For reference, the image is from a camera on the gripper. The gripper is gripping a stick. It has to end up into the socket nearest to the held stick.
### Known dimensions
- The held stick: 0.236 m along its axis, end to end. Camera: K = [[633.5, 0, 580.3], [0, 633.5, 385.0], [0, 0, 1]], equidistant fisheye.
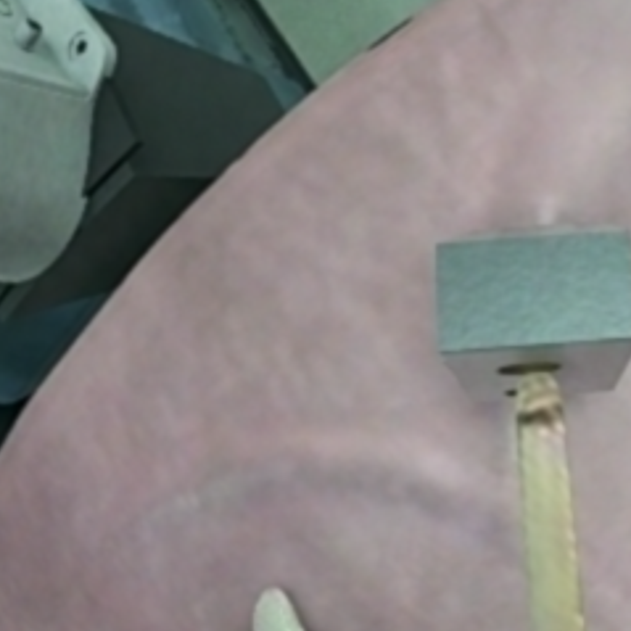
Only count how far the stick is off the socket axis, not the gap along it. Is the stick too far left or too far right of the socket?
right
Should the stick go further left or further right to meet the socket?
left
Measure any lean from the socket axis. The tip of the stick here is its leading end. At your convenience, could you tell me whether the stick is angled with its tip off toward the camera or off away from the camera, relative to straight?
Away
